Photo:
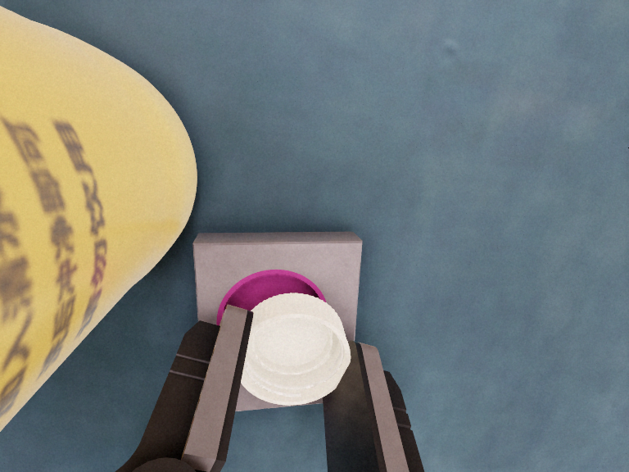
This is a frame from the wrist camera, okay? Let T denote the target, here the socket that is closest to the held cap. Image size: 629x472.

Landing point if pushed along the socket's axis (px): (289, 321)
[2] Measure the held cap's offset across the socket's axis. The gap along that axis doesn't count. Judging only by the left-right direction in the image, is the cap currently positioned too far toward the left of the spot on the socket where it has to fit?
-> No
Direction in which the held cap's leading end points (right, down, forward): [-0.08, -0.39, 0.92]
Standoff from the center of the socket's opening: 0.73 cm
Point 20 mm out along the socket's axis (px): (278, 363)
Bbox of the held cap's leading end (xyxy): [240, 291, 342, 374]
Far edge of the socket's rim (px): (280, 364)
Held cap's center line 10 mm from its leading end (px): (293, 360)
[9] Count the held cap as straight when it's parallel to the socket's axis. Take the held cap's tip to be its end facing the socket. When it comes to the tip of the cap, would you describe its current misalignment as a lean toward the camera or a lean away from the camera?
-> Toward
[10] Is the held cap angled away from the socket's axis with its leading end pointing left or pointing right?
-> Right
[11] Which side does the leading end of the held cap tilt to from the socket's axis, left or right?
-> Right
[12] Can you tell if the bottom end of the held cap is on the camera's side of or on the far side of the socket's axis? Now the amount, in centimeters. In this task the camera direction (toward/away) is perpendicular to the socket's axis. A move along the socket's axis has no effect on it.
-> 0.10 cm to the far side
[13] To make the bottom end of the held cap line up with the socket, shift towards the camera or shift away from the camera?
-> Towards
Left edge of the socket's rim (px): (222, 330)
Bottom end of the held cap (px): (292, 335)
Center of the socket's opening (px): (274, 321)
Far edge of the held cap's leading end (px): (297, 373)
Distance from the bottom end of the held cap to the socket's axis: 0.48 cm
